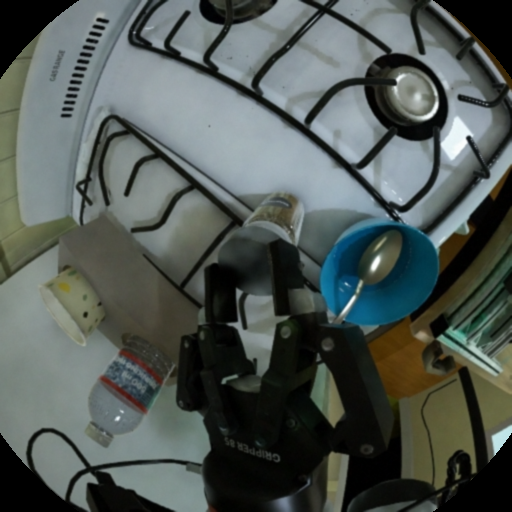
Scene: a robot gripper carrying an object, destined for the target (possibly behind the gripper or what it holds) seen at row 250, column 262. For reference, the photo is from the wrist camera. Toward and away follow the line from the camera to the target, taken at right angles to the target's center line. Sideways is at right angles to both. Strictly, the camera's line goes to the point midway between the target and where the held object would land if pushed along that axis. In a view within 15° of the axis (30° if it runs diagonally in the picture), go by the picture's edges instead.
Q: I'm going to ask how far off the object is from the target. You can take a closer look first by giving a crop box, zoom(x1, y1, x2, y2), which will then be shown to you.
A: zoom(210, 190, 340, 320)
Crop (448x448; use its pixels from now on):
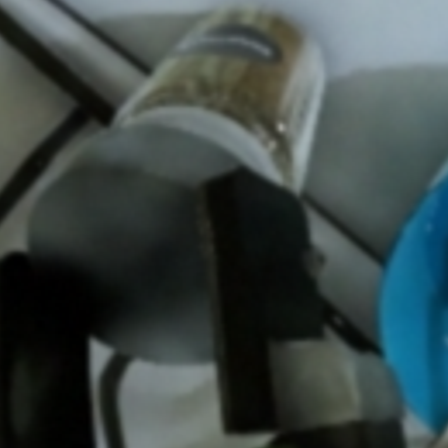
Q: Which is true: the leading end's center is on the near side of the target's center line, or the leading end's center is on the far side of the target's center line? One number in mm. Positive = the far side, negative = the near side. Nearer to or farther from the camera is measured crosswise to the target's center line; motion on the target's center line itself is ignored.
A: 0.0
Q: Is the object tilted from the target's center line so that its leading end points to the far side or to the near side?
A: near side
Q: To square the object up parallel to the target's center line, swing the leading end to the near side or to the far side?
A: far side
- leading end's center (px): (168,229)
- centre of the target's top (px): (182,207)
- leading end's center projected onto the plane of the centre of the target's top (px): (180,206)
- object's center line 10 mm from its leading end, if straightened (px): (153,257)
